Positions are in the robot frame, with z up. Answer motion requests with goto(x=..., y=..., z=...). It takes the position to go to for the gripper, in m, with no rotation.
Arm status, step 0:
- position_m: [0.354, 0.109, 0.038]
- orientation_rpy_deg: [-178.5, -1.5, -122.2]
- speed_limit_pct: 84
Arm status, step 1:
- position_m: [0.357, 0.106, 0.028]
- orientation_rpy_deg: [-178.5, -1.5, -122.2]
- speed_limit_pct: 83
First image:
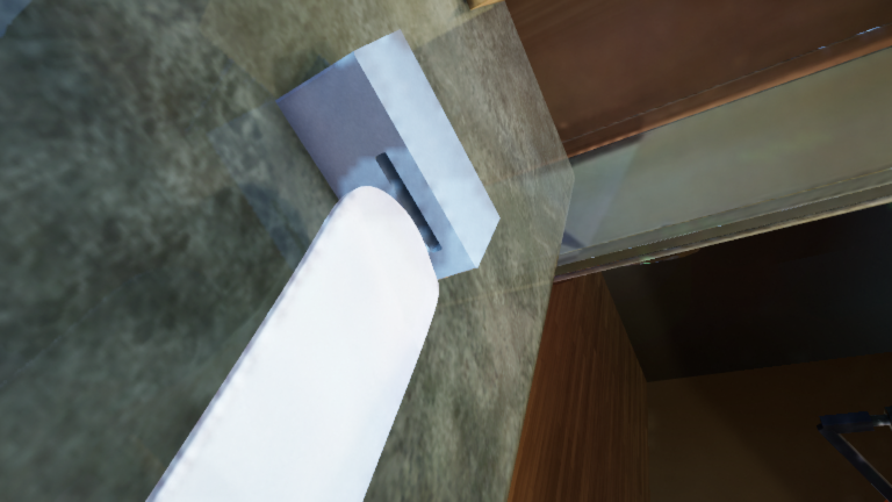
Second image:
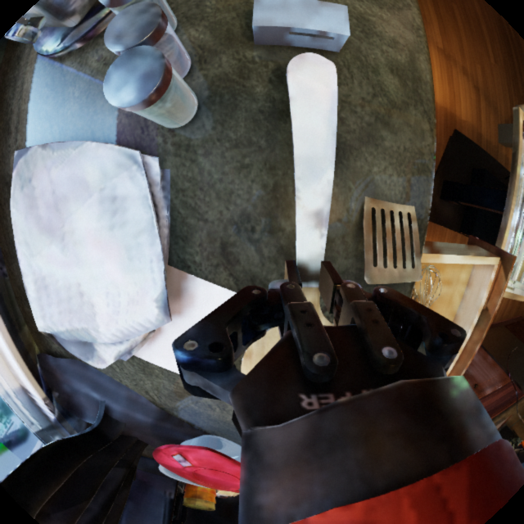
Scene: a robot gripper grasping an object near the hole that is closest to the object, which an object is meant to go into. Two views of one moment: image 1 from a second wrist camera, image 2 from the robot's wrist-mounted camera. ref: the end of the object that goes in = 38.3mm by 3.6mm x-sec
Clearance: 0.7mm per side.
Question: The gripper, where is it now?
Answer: [0.357, 0.106, 0.028]
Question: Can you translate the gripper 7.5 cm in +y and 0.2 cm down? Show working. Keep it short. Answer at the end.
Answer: Now at [0.357, 0.106, 0.028]
Move by [0.000, 0.075, -0.002]
x: 0.357 + 0.000 = 0.357
y: 0.106 + 0.075 = 0.181
z: 0.028 - 0.002 = 0.026
So: goto(x=0.357, y=0.181, z=0.026)
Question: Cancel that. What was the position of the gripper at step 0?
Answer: [0.354, 0.109, 0.038]
